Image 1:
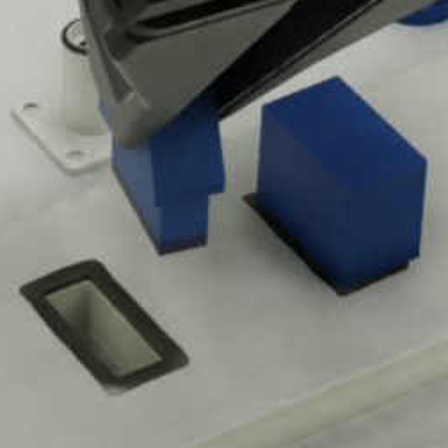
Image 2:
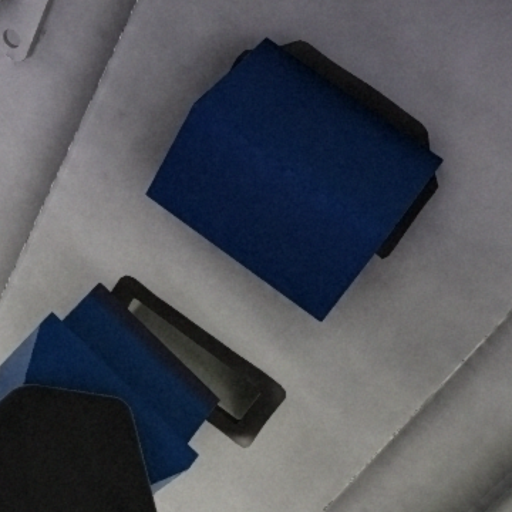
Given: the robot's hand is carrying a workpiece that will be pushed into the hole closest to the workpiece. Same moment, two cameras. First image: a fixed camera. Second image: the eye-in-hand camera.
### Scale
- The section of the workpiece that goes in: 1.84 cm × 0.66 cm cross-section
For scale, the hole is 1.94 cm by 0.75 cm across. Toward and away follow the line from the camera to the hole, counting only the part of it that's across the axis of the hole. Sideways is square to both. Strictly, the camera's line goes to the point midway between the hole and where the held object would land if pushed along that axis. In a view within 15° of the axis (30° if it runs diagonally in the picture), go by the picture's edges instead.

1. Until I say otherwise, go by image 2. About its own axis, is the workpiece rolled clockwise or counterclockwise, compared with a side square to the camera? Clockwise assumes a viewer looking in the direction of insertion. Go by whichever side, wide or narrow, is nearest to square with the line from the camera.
Clockwise

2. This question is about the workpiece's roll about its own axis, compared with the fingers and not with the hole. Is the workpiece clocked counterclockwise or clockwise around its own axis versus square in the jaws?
Clockwise

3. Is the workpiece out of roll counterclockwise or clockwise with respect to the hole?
Clockwise

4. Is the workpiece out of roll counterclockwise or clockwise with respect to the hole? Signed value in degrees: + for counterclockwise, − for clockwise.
-11.6

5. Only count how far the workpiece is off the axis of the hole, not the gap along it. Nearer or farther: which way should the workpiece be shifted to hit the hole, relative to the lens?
Farther

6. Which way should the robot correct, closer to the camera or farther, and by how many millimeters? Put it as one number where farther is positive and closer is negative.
+10 mm
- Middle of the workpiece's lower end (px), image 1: x=158, y=207
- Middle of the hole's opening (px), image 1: x=102, y=324
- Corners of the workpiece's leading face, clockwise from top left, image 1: x=111, y=169, x=157, y=159, x=207, y=245, x=159, y=256
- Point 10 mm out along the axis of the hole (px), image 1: x=102, y=266
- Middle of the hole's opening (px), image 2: x=185, y=361
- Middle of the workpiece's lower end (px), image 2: x=144, y=354
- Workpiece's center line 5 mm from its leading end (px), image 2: x=123, y=379
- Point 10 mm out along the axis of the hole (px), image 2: x=146, y=408
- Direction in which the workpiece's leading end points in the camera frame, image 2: [0.51, -0.55, 0.67]
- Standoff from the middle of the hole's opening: 13 mm
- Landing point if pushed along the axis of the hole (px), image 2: x=198, y=293
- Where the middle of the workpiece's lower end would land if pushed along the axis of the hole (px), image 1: x=157, y=284
